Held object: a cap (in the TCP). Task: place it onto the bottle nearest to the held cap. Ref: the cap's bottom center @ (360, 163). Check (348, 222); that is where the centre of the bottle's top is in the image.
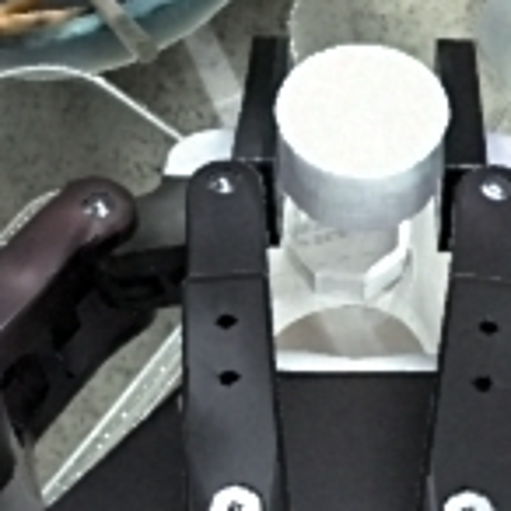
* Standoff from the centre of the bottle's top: 10.9 mm
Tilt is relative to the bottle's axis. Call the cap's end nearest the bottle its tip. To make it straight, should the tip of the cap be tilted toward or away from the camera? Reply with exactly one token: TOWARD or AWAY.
AWAY
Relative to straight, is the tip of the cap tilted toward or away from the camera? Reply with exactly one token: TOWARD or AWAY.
TOWARD
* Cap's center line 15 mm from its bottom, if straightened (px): (362, 126)
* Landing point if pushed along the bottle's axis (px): (359, 186)
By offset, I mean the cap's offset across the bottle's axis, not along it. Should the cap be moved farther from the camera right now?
No
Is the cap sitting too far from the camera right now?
Yes
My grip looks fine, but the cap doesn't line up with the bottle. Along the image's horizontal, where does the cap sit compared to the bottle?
To the right of it.
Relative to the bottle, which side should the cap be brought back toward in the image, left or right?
Left
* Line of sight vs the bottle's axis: 21°
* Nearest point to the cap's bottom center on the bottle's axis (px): (348, 200)
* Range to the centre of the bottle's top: 17.9 cm
